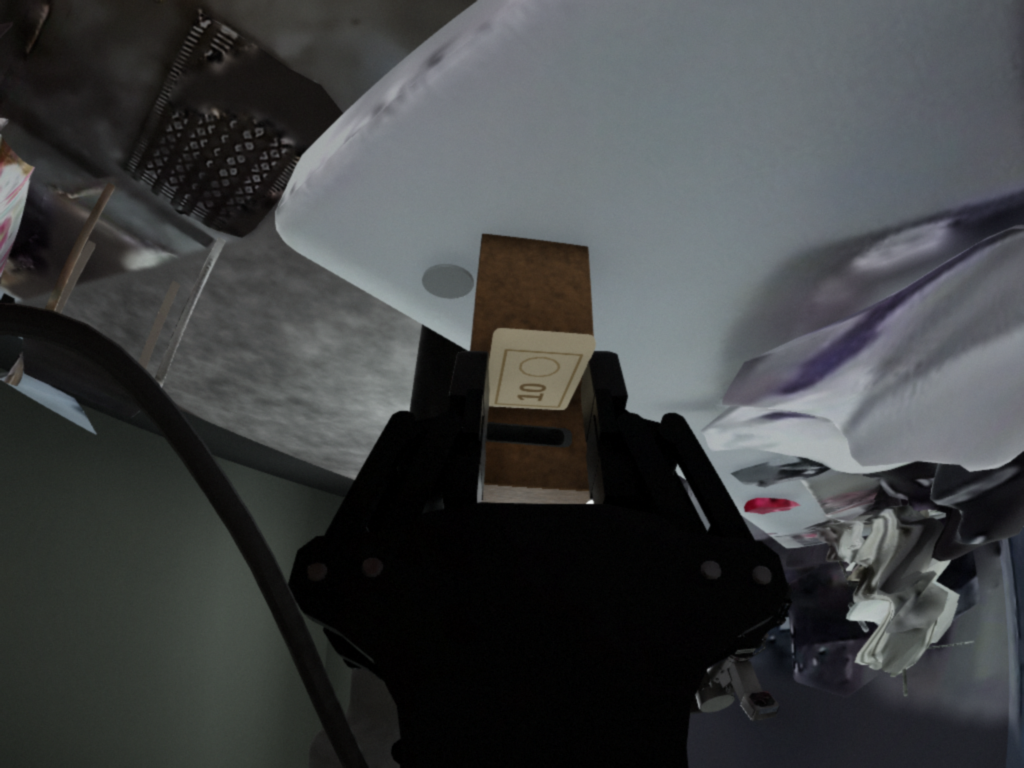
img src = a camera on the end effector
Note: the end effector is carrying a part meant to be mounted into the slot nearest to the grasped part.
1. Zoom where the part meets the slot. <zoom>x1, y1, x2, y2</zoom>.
<zoom>400, 290, 600, 490</zoom>
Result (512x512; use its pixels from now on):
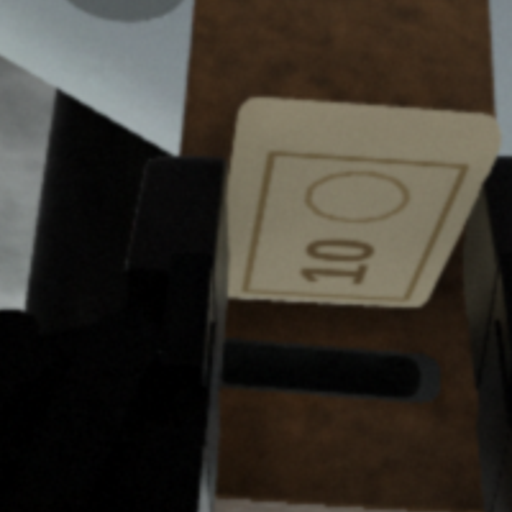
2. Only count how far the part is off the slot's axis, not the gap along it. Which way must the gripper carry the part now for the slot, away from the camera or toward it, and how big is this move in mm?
Toward the camera, 5.3 mm.
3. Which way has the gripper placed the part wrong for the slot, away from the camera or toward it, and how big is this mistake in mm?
Away from the camera, 5.3 mm.
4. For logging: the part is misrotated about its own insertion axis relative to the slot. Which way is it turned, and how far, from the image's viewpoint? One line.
counterclockwise 2 degrees
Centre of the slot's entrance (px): (318, 370)
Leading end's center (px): (321, 289)
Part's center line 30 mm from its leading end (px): (361, 161)
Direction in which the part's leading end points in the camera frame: [-0.11, 0.46, 0.88]
